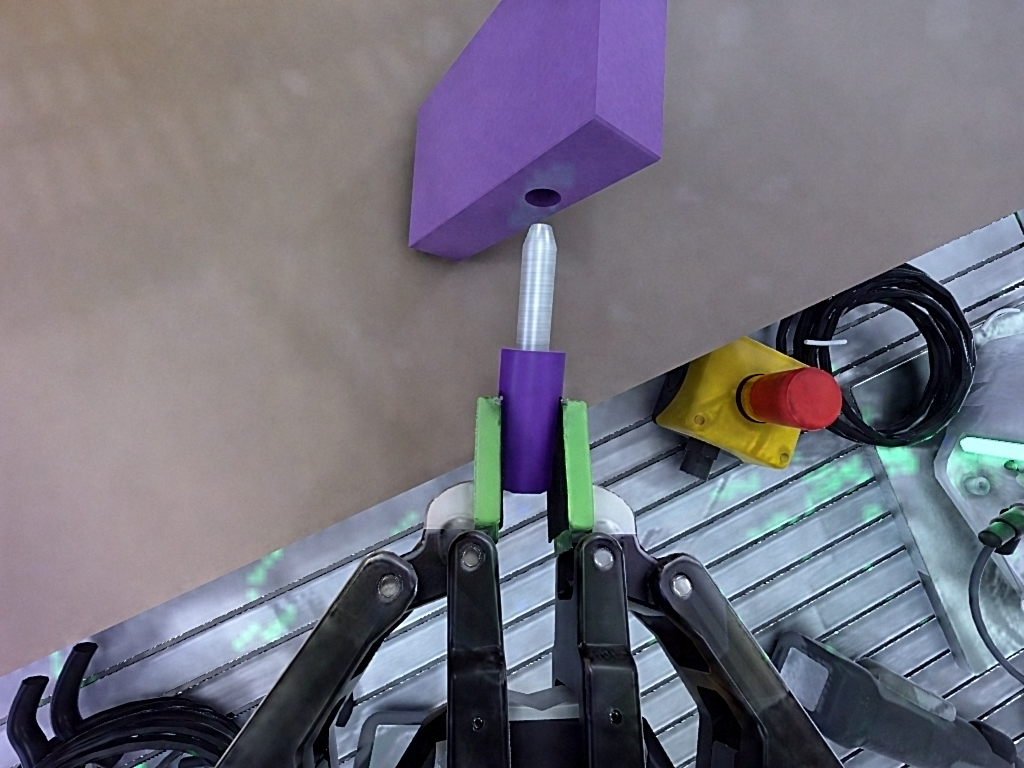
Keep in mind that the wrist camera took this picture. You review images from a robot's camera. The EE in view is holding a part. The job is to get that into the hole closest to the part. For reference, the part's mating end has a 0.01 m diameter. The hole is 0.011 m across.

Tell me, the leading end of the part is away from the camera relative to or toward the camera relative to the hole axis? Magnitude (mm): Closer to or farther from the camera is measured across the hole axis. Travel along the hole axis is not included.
toward, 2.5 mm

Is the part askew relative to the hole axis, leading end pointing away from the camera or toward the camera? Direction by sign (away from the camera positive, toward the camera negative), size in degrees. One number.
-10

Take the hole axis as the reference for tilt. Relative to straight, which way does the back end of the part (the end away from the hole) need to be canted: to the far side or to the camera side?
Camera side

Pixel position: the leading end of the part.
(541, 226)

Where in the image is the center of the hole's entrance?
(542, 198)

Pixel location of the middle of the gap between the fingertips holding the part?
(526, 411)

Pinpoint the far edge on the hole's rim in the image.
(542, 207)

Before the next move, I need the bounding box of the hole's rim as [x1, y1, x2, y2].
[524, 188, 561, 207]

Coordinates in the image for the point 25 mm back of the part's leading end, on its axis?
(535, 312)

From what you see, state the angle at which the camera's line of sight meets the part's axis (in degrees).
76°

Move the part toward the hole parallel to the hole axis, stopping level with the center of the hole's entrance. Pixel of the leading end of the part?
(542, 193)

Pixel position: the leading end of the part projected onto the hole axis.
(541, 229)
